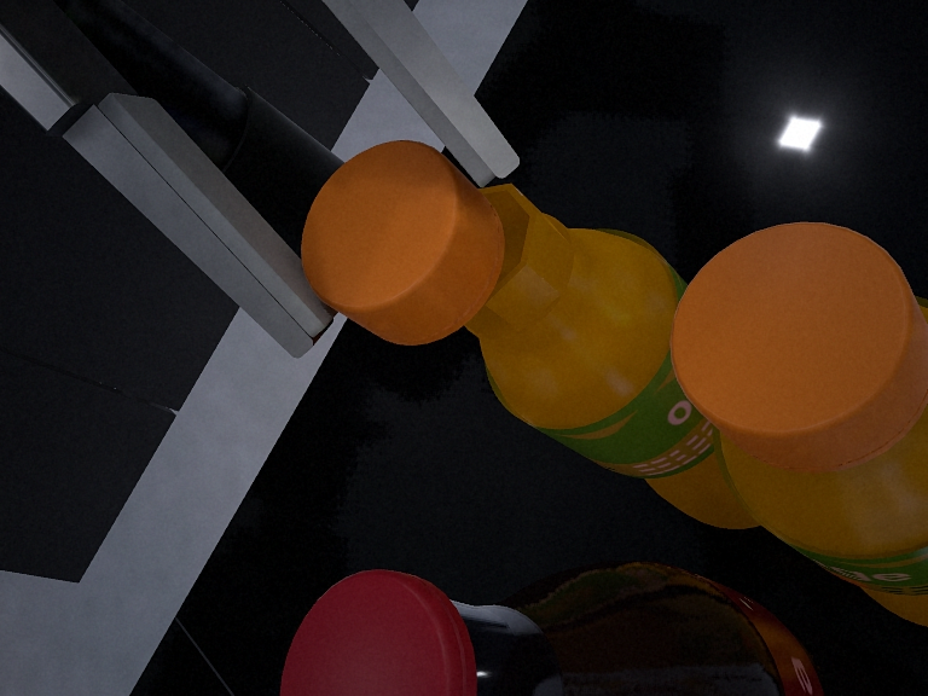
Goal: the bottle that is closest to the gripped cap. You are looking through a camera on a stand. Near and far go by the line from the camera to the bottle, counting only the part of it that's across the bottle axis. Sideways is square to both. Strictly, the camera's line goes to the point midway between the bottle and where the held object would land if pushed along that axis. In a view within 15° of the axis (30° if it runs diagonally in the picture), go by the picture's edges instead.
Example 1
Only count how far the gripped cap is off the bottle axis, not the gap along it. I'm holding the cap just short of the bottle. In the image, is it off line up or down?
down
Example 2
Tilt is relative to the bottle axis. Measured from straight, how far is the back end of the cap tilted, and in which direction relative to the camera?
9.6°, toward the camera
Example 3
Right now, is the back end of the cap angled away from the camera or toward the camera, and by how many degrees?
Toward the camera, 9.6 degrees
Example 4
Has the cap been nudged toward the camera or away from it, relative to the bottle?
Away from it
